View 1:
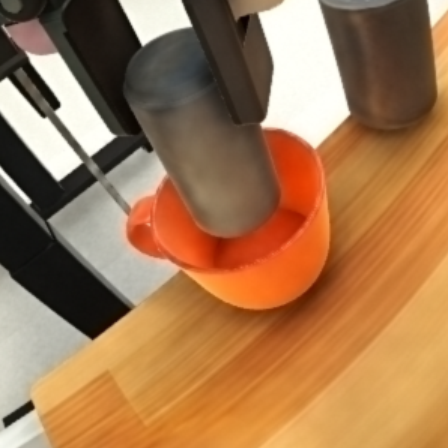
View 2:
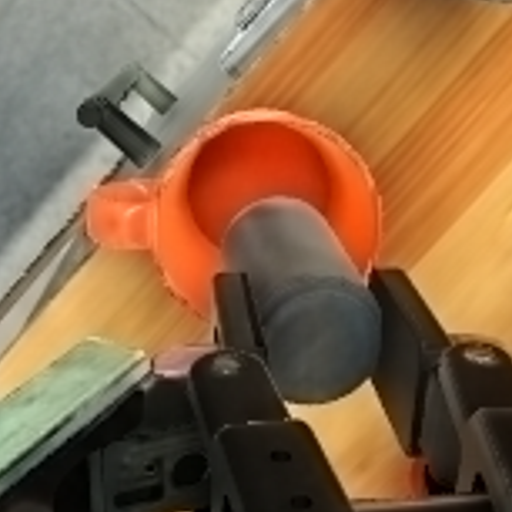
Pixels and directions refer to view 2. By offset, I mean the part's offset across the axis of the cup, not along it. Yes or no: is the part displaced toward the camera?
No
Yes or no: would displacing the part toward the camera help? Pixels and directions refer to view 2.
Yes
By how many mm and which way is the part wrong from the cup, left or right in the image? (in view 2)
1.5 mm right
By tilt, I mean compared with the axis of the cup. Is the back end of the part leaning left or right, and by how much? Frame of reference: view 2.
Right, 4°
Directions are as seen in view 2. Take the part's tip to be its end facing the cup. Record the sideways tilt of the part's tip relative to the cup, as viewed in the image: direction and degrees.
Left, 4°
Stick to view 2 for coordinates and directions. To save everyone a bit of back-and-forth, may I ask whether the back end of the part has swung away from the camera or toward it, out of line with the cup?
Away
